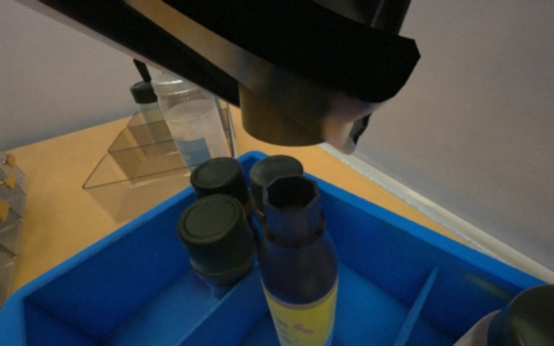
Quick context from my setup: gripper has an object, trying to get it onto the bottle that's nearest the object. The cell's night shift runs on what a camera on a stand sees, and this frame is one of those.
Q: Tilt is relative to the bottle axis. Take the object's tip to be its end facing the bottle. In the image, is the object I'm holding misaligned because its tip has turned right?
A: No

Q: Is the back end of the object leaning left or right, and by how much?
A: Right, 7°

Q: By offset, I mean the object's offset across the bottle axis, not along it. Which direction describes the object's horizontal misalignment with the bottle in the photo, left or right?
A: Right

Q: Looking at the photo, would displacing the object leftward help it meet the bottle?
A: Yes

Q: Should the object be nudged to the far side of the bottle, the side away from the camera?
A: Yes

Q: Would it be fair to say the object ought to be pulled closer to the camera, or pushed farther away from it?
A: pushed
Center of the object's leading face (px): [291, 122]
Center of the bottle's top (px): [290, 191]
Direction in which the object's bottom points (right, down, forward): [-0.01, 0.80, 0.60]
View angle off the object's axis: 65 degrees
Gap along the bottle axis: 0.027 m
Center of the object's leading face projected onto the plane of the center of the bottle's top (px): [297, 194]
